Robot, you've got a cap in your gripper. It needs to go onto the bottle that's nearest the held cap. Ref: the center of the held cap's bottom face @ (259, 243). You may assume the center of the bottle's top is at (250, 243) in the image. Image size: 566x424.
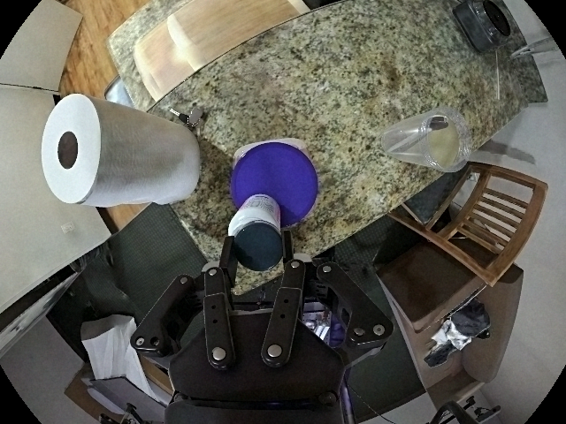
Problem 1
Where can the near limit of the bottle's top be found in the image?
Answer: (255, 223)
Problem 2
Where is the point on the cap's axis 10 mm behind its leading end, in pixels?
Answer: (258, 247)
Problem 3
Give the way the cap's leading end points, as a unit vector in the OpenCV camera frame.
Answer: [-0.02, -0.20, 0.98]
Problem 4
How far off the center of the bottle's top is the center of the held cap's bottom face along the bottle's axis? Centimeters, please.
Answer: 1.01 cm
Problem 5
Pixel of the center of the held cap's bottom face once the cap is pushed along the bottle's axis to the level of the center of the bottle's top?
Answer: (260, 238)
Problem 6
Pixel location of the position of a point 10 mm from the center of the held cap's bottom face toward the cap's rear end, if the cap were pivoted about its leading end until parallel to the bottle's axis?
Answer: (258, 248)
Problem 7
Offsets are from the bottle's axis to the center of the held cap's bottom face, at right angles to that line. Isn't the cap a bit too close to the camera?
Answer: Yes
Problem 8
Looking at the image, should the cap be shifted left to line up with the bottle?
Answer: Yes
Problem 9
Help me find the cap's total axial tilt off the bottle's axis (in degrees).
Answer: 3
